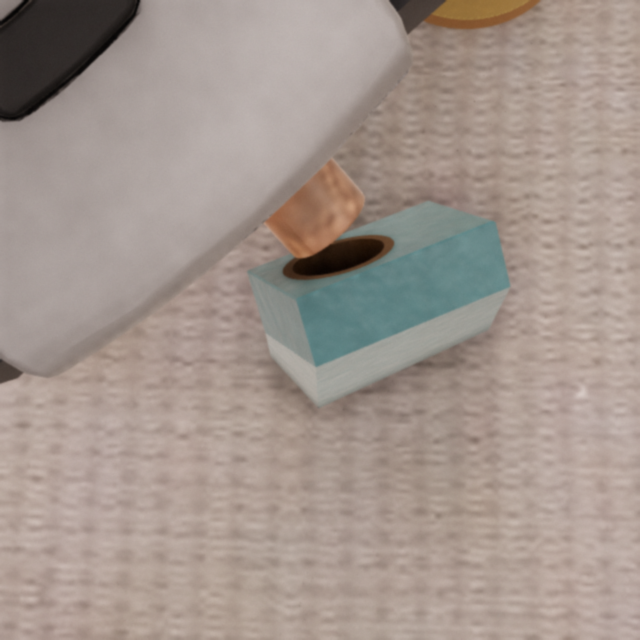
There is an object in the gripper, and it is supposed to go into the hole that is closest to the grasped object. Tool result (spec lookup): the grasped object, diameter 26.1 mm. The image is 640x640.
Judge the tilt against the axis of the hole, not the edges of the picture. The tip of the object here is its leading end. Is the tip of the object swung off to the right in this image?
Yes.

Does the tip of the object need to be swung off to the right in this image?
No.

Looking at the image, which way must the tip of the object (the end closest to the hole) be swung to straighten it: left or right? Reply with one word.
left

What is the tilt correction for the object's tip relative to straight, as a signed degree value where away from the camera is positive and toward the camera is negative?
-4°

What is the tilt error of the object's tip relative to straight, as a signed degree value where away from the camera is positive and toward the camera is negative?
+4°
